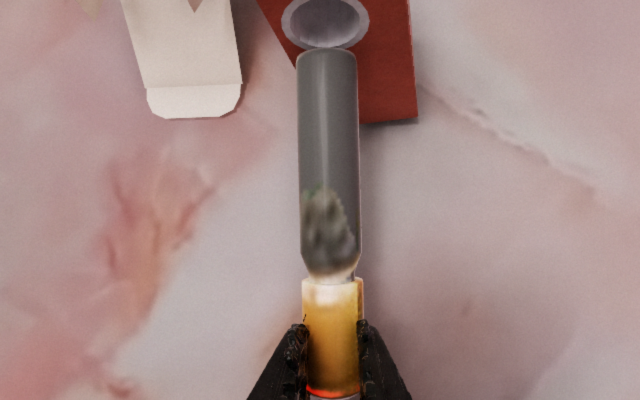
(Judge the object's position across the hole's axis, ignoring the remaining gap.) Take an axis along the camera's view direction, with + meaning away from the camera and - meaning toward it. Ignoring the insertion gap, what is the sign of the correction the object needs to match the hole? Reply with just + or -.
-
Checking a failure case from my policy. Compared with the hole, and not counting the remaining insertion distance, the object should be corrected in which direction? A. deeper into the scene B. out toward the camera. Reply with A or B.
B
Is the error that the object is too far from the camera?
Yes
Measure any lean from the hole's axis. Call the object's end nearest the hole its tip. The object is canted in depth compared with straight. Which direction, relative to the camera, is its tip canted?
Toward the camera
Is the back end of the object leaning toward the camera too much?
No
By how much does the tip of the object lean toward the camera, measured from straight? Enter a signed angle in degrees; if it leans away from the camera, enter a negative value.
16°
